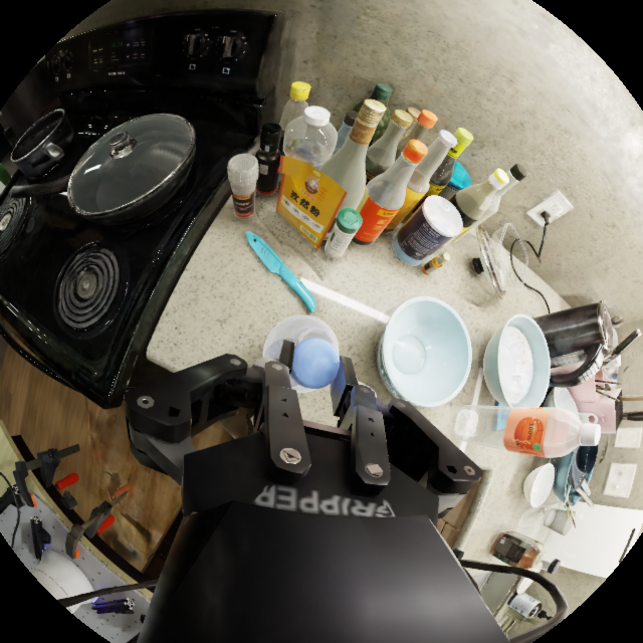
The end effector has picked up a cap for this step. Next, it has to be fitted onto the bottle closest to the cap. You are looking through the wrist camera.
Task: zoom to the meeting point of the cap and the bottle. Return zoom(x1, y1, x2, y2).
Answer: zoom(250, 300, 390, 440)
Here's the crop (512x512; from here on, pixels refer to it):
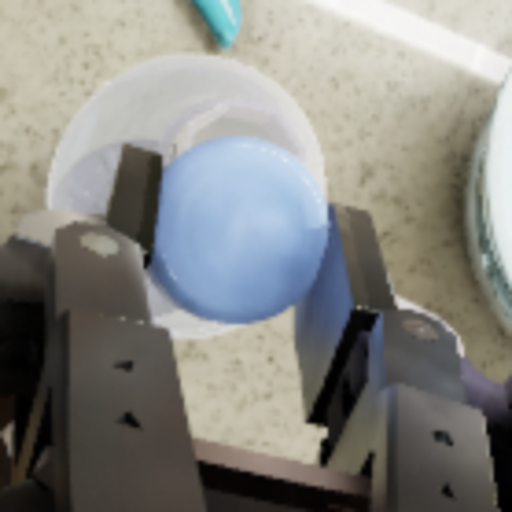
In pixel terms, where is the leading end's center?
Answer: [226, 232]
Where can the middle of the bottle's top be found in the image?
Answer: [243, 161]
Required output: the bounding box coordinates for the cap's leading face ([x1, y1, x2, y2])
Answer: [136, 143, 314, 322]
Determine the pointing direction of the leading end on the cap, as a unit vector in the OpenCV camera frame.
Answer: [-0.18, 0.19, 0.97]
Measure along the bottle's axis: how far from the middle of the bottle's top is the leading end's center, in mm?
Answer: Unclear when looking along the axis: probably 16 to 37 mm. A look from the side would settle it.
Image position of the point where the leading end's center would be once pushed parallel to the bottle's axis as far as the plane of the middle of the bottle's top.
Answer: [207, 238]
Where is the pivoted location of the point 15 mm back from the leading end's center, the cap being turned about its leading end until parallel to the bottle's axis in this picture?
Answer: [243, 227]
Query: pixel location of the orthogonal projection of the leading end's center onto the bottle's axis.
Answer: [266, 145]
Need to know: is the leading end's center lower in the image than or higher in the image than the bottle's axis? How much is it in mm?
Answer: lower, 15.8 mm
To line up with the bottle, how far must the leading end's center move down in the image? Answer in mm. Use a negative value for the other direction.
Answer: -15.8
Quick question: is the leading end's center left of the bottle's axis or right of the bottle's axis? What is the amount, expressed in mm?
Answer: left, 7.3 mm
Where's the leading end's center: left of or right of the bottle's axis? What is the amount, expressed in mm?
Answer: left, 7.3 mm
